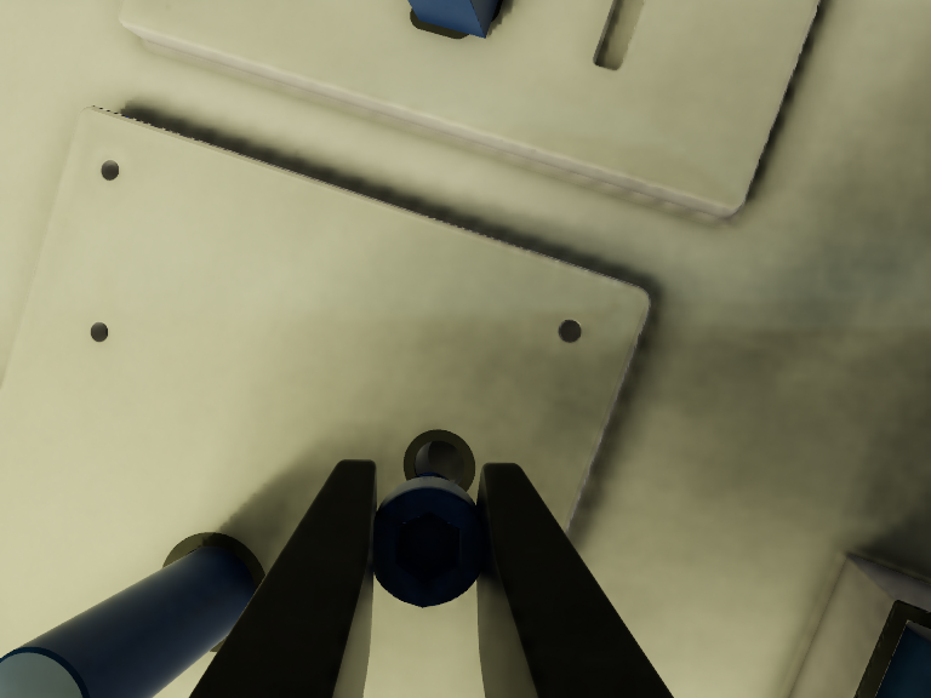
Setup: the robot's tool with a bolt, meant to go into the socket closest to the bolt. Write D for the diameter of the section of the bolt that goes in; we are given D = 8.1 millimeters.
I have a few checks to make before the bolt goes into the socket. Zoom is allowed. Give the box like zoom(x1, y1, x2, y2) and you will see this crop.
zoom(290, 350, 580, 640)
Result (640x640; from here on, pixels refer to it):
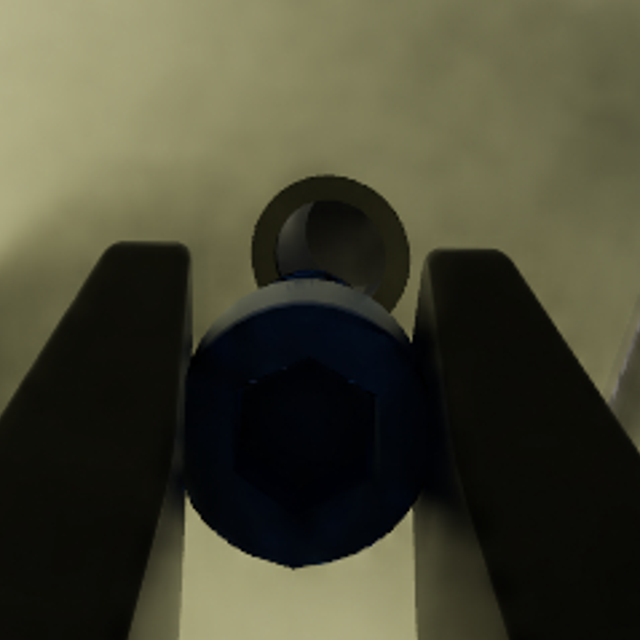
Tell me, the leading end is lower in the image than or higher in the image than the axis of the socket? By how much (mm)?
1.7 mm lower
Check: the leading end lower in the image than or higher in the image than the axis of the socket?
lower
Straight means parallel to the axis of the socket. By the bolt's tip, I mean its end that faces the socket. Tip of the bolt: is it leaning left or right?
Left.
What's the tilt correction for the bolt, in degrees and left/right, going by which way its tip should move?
14° right
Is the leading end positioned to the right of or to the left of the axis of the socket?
right
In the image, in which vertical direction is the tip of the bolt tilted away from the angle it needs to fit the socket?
Down
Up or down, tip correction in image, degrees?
Up 4°
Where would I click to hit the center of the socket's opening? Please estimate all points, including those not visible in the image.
[329, 256]
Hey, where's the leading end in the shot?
[308, 329]
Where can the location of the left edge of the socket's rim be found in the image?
[274, 254]
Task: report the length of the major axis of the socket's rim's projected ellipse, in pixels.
115
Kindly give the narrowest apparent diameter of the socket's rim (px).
110
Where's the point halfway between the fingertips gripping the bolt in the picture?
[279, 307]
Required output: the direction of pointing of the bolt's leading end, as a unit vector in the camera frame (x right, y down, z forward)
[-0.05, 0.04, 1.00]
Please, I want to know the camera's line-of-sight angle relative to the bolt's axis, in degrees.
10
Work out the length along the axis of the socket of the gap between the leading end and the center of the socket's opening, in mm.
15.8
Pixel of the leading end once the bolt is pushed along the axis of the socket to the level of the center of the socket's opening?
[358, 279]
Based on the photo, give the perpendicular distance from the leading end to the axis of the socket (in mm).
2.8
